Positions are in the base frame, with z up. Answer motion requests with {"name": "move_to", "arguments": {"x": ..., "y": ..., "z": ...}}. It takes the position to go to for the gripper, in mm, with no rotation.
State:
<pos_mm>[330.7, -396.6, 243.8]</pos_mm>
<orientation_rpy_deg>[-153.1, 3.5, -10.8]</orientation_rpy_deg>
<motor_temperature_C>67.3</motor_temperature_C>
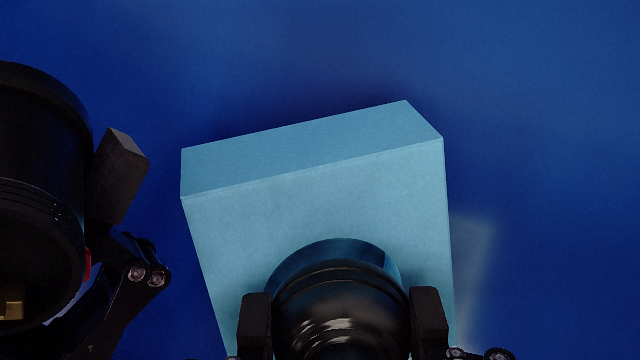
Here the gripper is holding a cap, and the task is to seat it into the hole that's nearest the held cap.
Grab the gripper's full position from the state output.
[330.7, -396.6, 243.8]
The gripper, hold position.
{"name": "move_to", "arguments": {"x": 330.7, "y": -396.6, "z": 243.8}}
